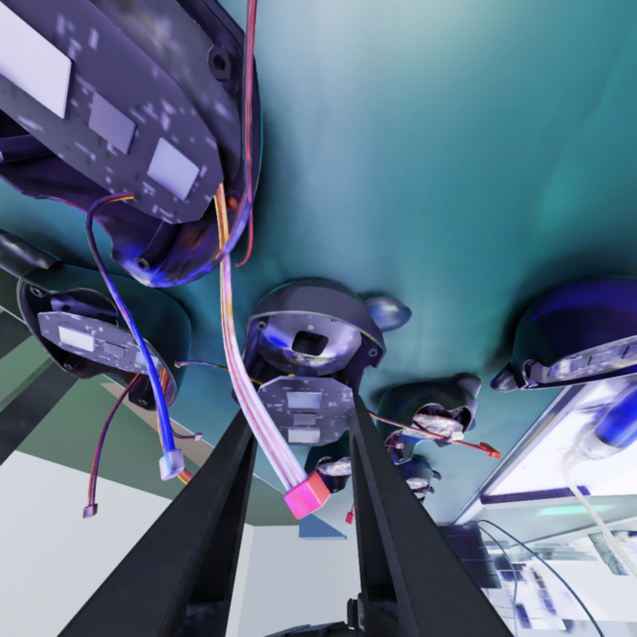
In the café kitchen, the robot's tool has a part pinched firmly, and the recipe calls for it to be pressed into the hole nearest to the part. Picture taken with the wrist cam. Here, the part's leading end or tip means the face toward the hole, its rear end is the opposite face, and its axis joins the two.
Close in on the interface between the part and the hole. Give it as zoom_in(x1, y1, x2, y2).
zoom_in(230, 320, 390, 480)
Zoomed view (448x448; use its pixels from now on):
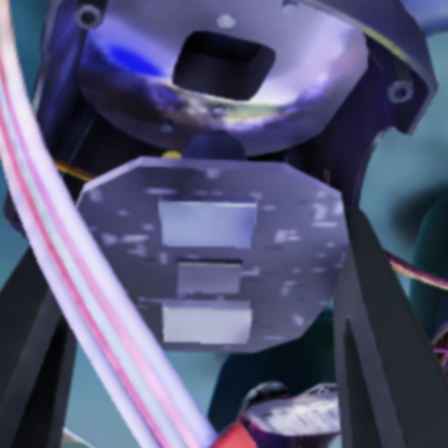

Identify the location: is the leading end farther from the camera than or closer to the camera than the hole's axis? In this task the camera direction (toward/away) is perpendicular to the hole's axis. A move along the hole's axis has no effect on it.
closer

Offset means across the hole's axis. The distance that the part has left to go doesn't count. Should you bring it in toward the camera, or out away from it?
Out away from it

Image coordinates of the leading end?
(214, 147)

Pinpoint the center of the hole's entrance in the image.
(222, 67)

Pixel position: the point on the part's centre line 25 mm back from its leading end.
(208, 280)

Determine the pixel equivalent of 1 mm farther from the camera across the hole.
2.9

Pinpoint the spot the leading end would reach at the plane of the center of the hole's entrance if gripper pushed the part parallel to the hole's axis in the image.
(220, 40)
